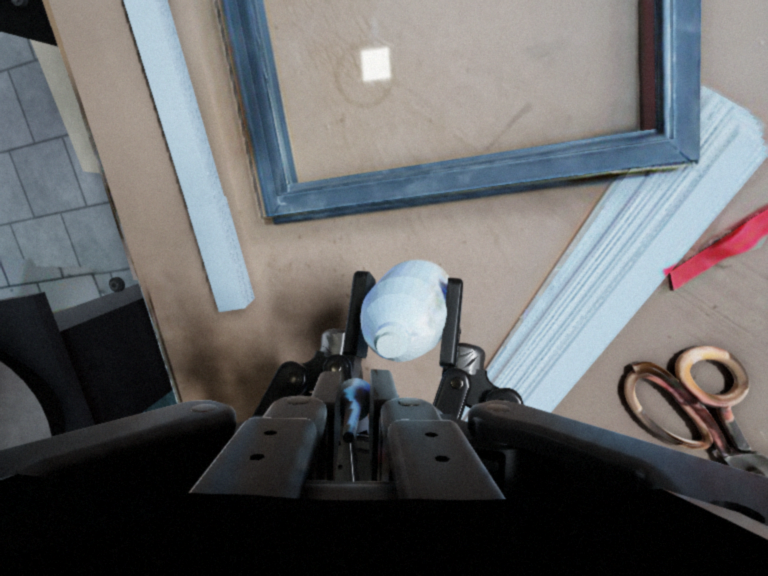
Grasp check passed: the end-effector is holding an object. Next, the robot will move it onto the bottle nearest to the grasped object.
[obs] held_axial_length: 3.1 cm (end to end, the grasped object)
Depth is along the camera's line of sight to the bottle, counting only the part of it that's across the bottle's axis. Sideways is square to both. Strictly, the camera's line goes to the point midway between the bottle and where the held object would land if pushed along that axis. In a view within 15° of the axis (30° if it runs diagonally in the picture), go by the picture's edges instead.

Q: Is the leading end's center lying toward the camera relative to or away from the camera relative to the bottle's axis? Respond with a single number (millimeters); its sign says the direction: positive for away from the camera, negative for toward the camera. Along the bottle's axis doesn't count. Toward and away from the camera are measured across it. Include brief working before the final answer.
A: Leading end at [355, 398], bottle at [388, 346]
Gap along the axis ≈ 24.9 mm
Pushed straight on, it lands at [372, 365]
Its miss has a component of 23.6 px away from the camera
Scale that way ≈ 2.43 px/mm
Offset = 23.6 / 2.43 = 9.7 mm
=> 9.7
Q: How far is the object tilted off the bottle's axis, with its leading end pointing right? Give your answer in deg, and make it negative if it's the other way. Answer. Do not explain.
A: -5
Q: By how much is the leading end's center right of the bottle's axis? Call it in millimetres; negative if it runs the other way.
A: -1.9
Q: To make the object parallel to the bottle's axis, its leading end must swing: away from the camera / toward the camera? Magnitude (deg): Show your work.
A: Leading end at [355, 398]
30 mm back along its center line: [348, 433]
If it were straight, that would be at [324, 455]
The difference has a component of 27.8 px toward the camera
At about 3.21 px/mm, that's 27.8 / 3.21 = 8.7 mm
Its back end leans asin(8.7 / 30) = 17° that way, so its leading end points away from the camera
=> 17 deg toward
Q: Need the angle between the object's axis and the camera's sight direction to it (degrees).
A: 17
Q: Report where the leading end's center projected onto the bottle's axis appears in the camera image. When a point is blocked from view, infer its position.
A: [372, 377]
